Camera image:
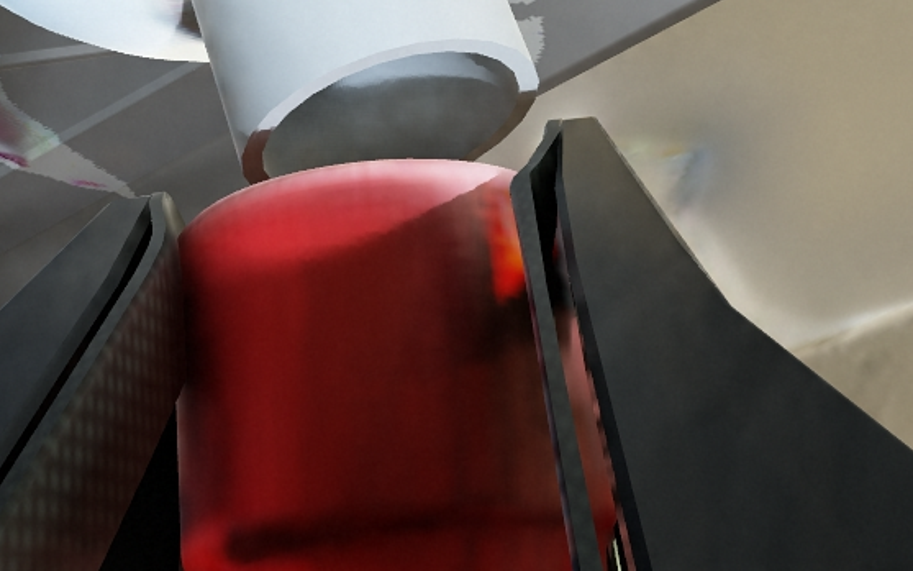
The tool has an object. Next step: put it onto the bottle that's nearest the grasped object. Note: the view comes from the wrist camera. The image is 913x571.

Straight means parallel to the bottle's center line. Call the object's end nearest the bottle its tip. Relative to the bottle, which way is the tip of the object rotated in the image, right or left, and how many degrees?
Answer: Right, 13 degrees
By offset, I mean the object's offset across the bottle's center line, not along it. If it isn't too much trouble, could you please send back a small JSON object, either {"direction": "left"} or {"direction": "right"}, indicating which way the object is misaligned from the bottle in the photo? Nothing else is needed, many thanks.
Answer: {"direction": "left"}
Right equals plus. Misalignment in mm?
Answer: -3 mm
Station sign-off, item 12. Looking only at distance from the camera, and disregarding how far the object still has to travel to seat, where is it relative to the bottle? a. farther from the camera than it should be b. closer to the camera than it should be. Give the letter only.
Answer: b
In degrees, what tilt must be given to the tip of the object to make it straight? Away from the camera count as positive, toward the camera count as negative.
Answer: +4°
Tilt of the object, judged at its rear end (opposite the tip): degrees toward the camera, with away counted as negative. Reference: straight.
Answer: -4°
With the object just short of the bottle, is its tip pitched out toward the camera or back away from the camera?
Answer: Out toward the camera
